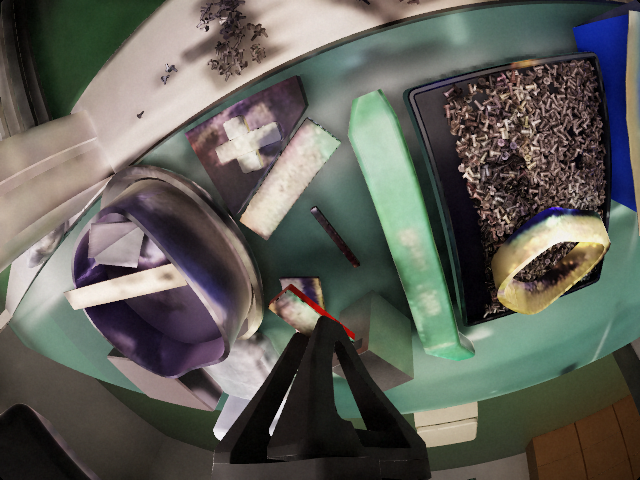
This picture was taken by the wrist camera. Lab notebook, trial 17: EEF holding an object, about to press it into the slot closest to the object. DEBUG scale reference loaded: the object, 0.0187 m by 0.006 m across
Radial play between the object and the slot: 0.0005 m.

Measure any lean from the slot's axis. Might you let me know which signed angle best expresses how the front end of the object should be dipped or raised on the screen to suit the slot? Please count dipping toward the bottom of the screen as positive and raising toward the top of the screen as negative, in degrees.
-2°

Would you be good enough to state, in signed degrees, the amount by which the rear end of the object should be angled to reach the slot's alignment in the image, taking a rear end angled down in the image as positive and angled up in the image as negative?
+2°

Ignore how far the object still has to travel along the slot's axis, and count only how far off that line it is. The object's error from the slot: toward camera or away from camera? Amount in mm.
Away from camera, 2 mm.

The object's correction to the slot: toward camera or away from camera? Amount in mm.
Toward camera, 2 mm.
